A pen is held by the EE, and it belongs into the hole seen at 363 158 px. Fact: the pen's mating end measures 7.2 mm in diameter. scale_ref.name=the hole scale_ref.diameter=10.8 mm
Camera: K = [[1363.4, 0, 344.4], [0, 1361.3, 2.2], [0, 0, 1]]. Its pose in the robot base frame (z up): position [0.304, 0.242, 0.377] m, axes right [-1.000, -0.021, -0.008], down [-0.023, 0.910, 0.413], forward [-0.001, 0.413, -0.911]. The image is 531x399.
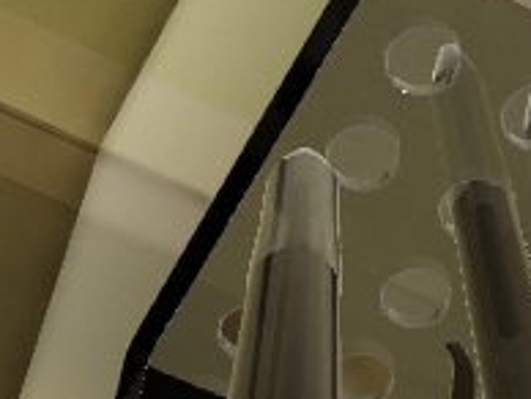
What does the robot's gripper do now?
Swing the pen's tail end 15 degrees farther from the camera, pivoting on its leading end. Move the pen 9 mm right and 2 mm farther from the camera. Then push it straight in.
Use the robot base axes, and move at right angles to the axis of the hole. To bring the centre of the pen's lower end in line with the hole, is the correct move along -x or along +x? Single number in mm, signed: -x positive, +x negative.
9
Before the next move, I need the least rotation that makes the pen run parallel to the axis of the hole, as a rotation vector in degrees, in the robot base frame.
[-15, 0, 0]
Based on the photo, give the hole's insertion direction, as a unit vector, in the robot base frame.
[0.00, 0.00, -1.00]
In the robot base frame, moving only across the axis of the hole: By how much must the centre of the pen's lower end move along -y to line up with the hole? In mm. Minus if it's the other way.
-2
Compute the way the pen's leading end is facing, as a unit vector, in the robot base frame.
[0.01, 0.26, -0.97]
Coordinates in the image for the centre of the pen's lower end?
(305, 157)
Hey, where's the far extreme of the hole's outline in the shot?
(361, 188)
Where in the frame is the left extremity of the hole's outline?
(327, 157)
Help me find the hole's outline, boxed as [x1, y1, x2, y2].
[328, 128, 397, 187]
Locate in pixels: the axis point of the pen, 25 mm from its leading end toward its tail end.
(300, 208)
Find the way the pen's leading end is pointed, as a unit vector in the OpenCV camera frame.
[0.00, -0.17, 0.99]
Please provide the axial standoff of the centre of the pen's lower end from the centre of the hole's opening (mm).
4
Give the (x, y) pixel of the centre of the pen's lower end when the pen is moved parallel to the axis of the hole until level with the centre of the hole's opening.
(306, 144)
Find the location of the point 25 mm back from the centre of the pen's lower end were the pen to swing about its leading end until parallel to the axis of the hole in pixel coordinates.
(298, 252)
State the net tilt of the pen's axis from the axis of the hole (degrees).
15
